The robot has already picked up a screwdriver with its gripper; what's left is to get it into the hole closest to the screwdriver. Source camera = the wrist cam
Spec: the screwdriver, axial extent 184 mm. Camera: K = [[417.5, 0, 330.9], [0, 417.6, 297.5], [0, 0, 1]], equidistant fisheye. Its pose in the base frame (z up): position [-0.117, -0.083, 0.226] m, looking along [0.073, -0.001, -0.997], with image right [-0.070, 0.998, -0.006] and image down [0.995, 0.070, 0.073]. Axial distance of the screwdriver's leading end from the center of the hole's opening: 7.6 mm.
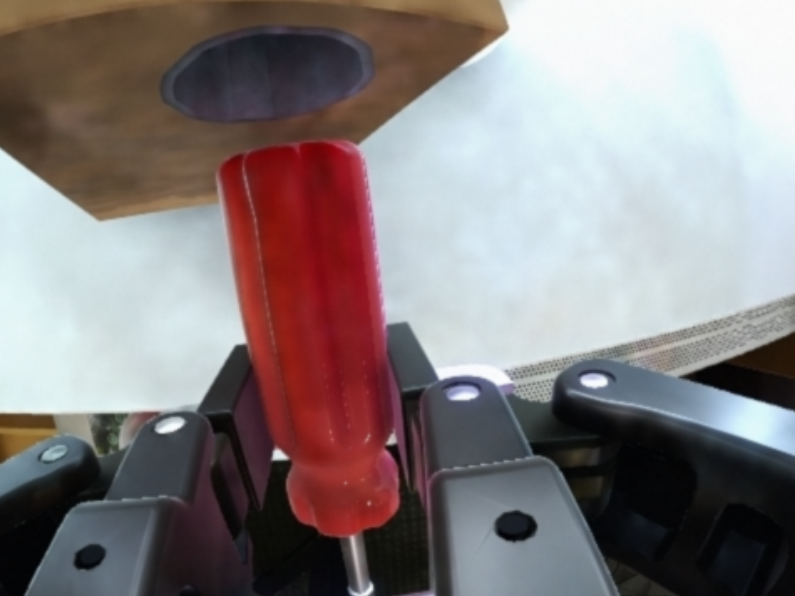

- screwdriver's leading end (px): [287, 147]
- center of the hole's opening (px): [268, 83]
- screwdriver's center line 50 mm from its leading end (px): [323, 381]
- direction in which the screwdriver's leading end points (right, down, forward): [-0.14, -0.96, -0.26]
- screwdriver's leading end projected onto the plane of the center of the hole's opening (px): [282, 112]
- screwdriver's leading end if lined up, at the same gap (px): [273, 124]

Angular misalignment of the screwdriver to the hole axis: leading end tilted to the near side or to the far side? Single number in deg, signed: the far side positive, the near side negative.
-11

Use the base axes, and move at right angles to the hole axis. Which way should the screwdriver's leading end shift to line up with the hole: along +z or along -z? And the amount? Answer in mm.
+z, 14 mm

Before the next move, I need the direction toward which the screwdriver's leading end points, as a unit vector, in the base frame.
[-0.96, -0.20, 0.19]

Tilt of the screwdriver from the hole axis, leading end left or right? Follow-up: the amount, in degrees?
left, 1°

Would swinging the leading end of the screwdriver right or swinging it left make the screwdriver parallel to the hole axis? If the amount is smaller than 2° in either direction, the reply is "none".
none

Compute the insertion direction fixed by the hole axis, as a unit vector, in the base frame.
[-0.98, -0.21, 0.00]

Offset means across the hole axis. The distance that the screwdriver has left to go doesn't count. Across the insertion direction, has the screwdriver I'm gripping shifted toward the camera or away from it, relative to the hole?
It has shifted away from the camera.

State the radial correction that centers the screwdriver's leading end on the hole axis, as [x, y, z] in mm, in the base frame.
[0.2, -0.7, 14.3]
